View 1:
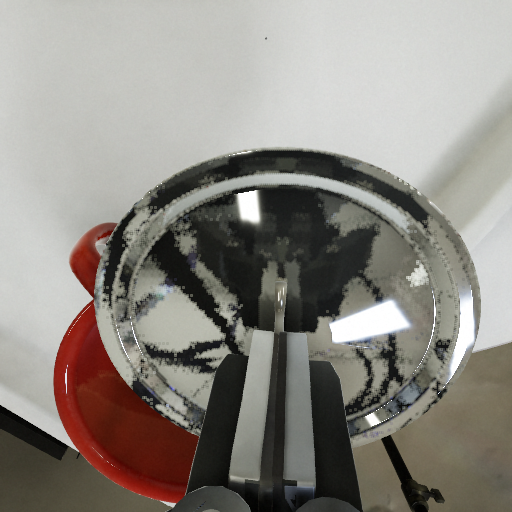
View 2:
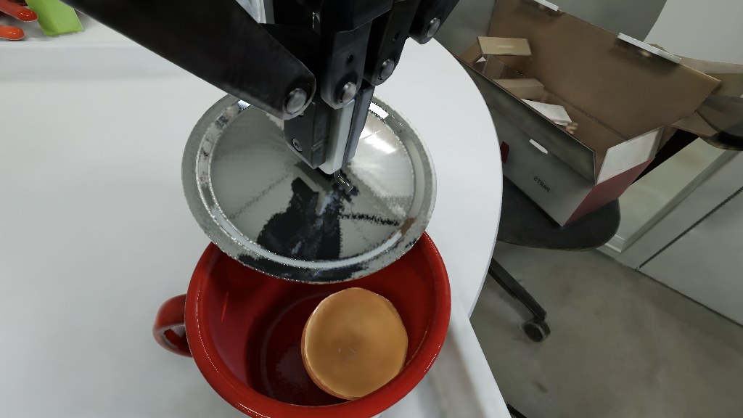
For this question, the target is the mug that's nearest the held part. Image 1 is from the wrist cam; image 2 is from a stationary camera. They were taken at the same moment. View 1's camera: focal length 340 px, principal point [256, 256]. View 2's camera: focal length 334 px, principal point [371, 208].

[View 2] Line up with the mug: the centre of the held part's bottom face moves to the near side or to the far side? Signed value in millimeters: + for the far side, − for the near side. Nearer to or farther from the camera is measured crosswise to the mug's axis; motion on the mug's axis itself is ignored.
-44.1

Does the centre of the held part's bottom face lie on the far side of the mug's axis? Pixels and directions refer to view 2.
yes

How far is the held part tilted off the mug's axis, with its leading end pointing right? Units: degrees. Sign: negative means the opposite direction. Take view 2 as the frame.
-6

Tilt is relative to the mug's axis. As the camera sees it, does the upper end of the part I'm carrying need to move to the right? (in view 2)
No

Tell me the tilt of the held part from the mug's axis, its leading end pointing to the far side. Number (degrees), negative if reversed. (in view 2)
12

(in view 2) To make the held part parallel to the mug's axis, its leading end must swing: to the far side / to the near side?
near side
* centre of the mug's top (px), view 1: [187, 400]
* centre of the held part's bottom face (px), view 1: [278, 330]
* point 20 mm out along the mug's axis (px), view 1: [172, 447]
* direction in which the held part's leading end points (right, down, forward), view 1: [0.08, -0.46, 0.89]
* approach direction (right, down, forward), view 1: [0.02, -0.25, 0.97]
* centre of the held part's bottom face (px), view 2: [319, 167]
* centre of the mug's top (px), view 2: [325, 276]
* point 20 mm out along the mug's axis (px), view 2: [324, 244]
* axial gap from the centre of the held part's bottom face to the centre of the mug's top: 12.3 mm
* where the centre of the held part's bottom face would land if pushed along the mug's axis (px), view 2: [320, 188]
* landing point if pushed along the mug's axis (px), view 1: [276, 312]

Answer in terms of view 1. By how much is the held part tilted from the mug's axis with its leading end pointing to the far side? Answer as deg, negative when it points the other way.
-14

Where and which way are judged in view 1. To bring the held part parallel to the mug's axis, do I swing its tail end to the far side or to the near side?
near side
